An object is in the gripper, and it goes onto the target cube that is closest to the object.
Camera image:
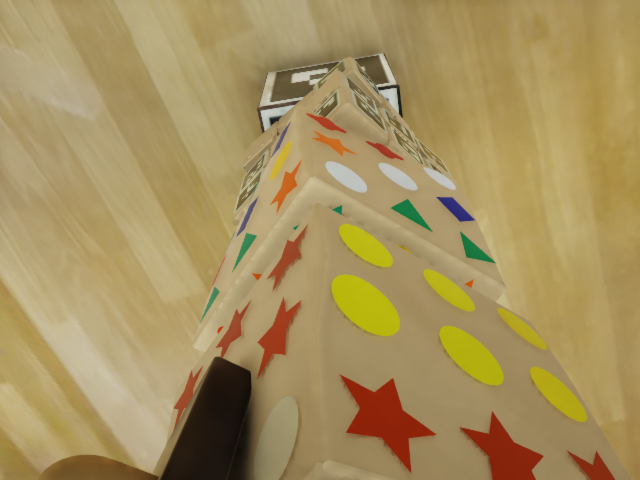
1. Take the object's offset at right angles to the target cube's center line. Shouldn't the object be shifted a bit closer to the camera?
No

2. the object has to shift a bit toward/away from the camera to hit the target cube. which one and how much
away, 5 mm

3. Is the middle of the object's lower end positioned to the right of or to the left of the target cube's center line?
right

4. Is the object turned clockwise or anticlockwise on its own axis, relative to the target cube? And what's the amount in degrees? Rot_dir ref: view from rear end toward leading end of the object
clockwise, 1°

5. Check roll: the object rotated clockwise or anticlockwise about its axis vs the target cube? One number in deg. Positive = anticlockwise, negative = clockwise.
-1

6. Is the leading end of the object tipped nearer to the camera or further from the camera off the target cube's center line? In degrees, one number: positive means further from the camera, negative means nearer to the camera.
-3

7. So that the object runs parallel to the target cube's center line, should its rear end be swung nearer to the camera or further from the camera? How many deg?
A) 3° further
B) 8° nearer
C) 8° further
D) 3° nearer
D

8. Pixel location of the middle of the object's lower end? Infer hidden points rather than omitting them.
(352, 355)

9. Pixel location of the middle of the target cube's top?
(345, 322)

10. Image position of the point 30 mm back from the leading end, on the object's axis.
(371, 474)

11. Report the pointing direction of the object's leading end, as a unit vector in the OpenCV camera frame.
[-0.07, -0.53, 0.85]

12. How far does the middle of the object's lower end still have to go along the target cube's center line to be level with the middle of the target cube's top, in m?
0.019 m

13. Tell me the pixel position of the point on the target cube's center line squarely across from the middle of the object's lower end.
(349, 374)

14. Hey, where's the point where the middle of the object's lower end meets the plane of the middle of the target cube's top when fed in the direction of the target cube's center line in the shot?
(347, 303)
